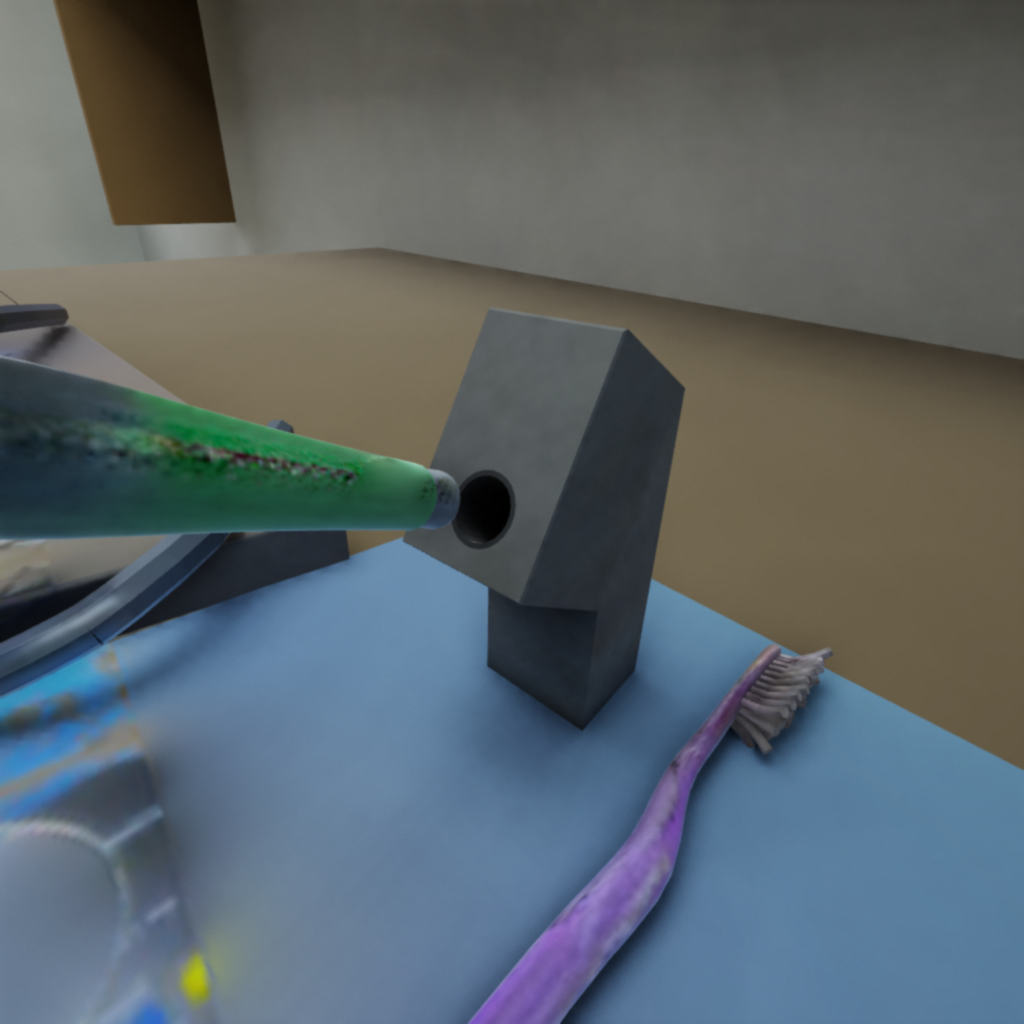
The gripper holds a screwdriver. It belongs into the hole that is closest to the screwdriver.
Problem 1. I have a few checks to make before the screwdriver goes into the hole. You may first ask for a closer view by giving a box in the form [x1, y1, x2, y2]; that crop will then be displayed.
[190, 260, 560, 630]
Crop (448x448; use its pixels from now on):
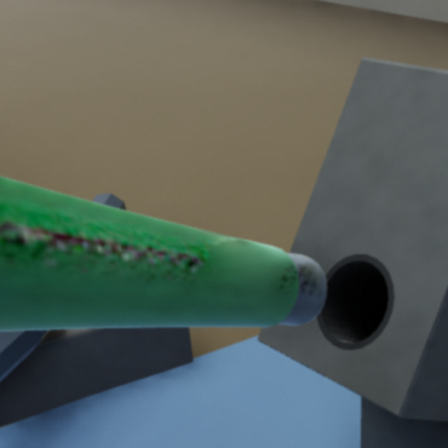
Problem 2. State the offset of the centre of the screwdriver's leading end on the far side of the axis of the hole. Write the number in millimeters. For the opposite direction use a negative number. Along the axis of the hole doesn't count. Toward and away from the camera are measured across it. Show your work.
Leading end at [304, 290], hole at [353, 301]
Gap along the axis ≈ 11.4 mm
Pushed straight in, it lands at [354, 305]
Its miss has a component of 1.2 px to the near side
Scale that way ≈ 5.21 px/mm
Offset = 1.2 / 5.21 = 0.2 mm
So: -0.2
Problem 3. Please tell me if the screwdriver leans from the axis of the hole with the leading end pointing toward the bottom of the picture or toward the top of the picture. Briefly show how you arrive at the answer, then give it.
Leading end at [304, 290]
30 mm back along its center line: [125, 271]
If it were straight, that would be at [114, 237]
The difference has a component of 29.0 px toward the bottom of the picture
At about 9.75 px/mm, that's 29.0 / 9.75 = 3.0 mm
Its tail end leans asin(3.0 / 30) = 6° that way, so its leading end points toward the top of the picture
So: Up
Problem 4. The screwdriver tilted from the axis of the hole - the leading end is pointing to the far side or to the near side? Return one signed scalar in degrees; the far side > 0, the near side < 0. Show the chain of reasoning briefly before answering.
Leading end at [304, 290]
30 mm back along its center line: [125, 271]
If it were straight, that would be at [114, 237]
The difference has a component of 17.8 px to the near side
At about 5.74 px/mm, that's 17.8 / 5.74 = 3.1 mm
Its tail end leans asin(3.1 / 30) = 6° that way, so its leading end points to the far side
So: +6
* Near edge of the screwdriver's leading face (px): [331, 298]
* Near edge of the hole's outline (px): [386, 310]
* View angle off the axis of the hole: 39 degrees
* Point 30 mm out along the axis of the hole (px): [199, 257]
